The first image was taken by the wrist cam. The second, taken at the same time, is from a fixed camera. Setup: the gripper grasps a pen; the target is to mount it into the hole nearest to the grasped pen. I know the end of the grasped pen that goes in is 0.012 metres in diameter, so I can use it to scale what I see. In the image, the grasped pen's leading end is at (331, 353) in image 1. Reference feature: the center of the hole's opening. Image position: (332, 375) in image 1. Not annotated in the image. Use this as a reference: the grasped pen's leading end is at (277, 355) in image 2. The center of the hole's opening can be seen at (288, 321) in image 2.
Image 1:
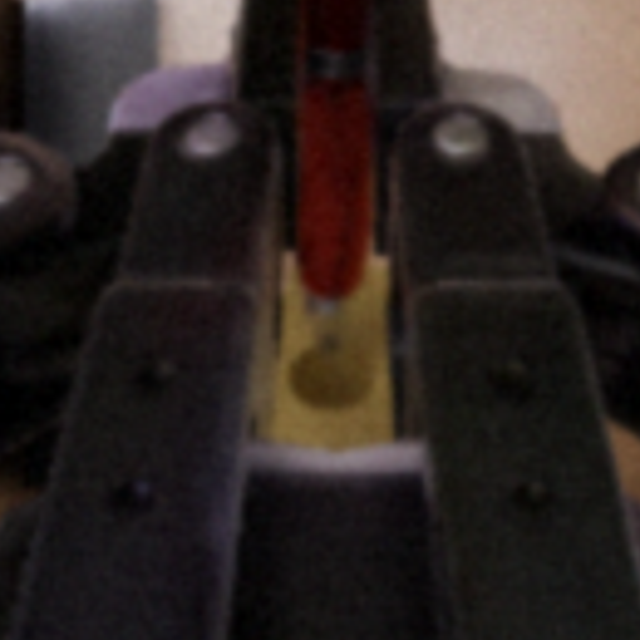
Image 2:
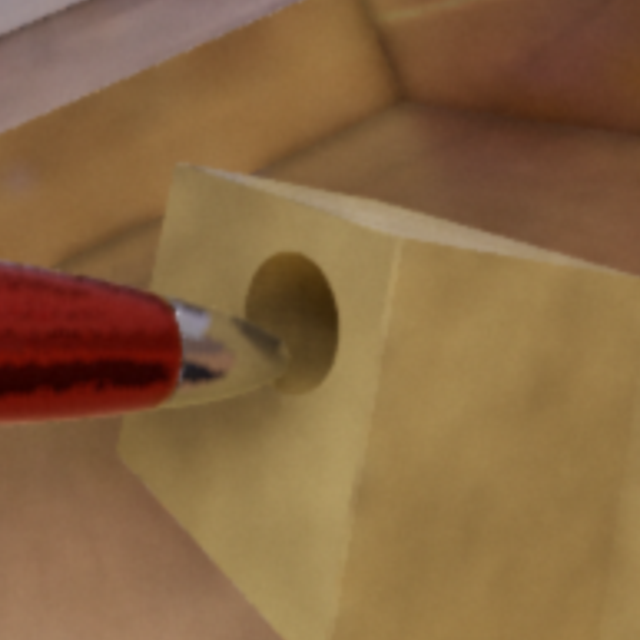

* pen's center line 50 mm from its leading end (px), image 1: (334, 75)
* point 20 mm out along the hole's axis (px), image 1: (334, 274)
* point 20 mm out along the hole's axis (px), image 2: (119, 302)
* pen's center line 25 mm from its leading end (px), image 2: (56, 343)
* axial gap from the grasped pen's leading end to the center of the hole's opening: 1.2 mm
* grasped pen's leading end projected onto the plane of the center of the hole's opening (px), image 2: (287, 356)
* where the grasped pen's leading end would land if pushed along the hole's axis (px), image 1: (331, 359)
